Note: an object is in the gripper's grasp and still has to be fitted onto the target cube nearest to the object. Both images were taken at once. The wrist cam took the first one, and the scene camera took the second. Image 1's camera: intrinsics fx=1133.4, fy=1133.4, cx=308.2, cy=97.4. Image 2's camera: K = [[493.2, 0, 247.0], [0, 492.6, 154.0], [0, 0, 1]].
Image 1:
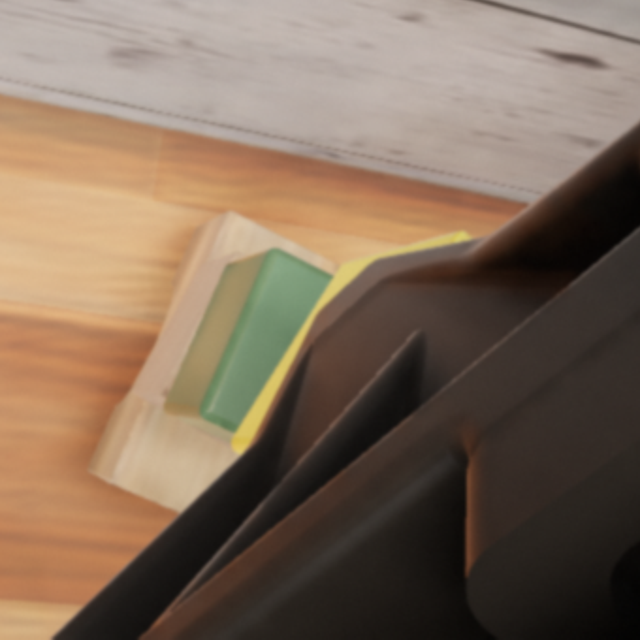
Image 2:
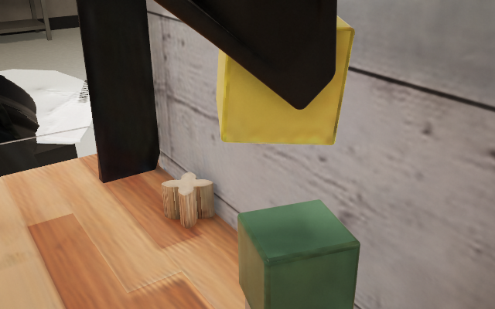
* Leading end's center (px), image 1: (368, 413)
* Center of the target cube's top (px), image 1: (314, 364)
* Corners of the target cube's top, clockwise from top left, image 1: (273, 242), (420, 316), (355, 489), (197, 416)
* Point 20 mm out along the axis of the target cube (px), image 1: (360, 364)
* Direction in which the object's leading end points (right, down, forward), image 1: [-0.42, 0.25, 0.87]
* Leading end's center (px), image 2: (271, 122)
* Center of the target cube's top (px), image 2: (295, 226)
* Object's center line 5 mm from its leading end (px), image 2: (272, 105)
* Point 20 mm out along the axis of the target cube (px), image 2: (297, 166)
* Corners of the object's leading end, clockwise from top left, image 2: (215, 101), (311, 104), (335, 146), (220, 143)
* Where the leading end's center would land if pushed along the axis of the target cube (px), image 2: (270, 227)
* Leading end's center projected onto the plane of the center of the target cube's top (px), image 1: (287, 405)

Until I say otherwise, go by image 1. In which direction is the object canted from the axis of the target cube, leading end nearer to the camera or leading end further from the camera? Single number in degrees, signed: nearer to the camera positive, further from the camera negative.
6

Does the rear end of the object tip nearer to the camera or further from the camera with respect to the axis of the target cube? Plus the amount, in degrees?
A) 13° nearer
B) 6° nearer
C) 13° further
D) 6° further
D

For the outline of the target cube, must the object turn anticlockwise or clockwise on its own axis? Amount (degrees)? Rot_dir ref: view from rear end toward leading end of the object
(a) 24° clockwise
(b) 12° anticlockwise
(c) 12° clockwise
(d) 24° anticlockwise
b

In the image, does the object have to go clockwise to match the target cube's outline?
No.

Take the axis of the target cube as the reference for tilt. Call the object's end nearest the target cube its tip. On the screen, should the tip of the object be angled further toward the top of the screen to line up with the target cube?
Yes

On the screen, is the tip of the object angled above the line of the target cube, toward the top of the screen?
No

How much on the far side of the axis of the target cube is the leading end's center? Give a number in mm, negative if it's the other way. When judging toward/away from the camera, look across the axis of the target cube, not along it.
-4.3

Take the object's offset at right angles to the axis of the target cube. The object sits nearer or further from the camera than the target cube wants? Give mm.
Nearer, 4.3 mm.
